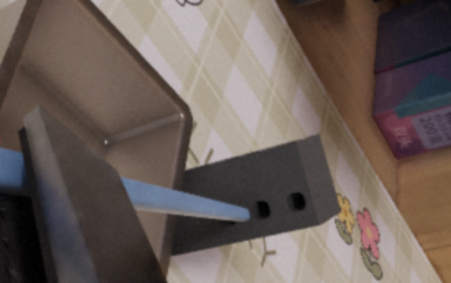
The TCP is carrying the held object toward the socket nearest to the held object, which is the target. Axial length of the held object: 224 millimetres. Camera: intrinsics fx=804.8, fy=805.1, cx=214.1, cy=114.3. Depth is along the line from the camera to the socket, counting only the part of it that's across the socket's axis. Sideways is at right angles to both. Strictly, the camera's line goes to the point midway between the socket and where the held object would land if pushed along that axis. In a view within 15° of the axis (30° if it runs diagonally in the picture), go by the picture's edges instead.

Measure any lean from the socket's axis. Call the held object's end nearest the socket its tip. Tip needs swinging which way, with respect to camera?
Toward the camera.
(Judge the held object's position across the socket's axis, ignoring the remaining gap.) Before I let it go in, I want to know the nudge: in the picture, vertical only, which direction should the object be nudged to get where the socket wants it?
Down
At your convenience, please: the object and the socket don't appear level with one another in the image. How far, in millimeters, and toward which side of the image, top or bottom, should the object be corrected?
Toward the bottom, 1 mm
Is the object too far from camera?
Yes
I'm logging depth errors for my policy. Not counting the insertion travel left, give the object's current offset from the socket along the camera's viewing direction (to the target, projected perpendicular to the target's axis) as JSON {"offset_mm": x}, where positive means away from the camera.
{"offset_mm": 2}
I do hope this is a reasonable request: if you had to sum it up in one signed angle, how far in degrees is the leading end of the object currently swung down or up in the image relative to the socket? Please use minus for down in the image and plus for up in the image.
-8.6°
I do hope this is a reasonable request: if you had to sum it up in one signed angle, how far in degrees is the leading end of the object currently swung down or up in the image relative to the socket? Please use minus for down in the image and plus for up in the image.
-8.6°
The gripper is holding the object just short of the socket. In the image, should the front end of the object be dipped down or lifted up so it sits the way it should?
up
